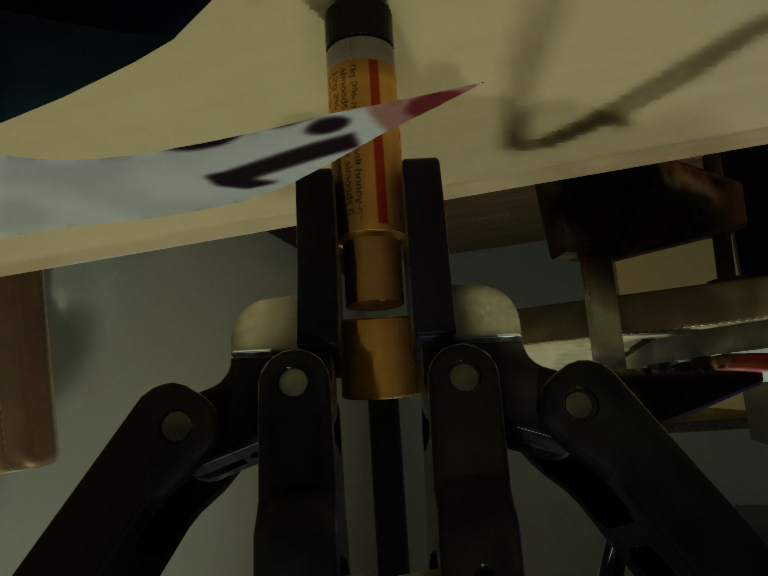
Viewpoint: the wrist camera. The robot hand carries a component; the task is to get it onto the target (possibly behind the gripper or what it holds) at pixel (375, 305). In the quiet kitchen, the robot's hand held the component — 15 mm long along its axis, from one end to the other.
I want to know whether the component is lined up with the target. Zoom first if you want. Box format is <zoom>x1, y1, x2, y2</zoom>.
<zoom>280, 270, 430, 420</zoom>
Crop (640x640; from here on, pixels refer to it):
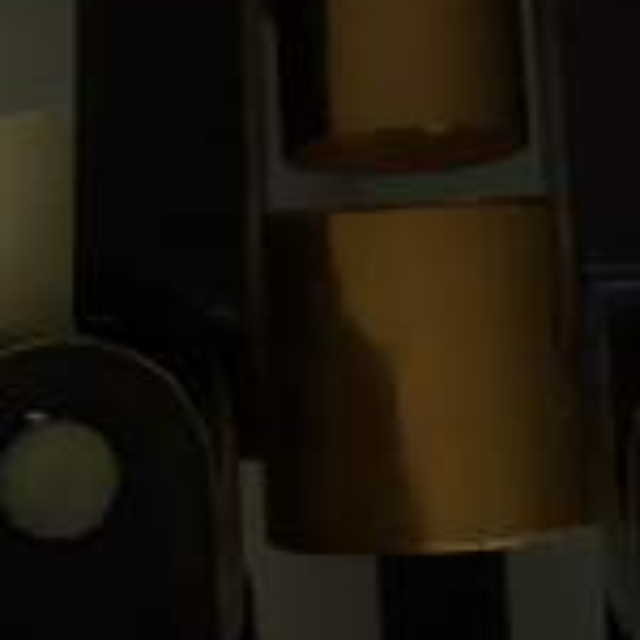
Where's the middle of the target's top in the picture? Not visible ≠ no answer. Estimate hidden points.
(406, 152)
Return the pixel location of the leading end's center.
(412, 204)
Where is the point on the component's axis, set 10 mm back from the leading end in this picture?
(424, 421)
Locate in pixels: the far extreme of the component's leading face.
(412, 207)
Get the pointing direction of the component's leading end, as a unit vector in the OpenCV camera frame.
[-0.06, -1.00, 0.06]
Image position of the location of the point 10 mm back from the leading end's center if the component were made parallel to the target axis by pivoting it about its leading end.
(425, 420)
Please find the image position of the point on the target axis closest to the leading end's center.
(409, 205)
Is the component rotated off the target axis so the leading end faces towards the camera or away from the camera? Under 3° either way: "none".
Towards
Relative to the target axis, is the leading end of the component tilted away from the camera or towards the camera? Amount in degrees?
8.9° towards
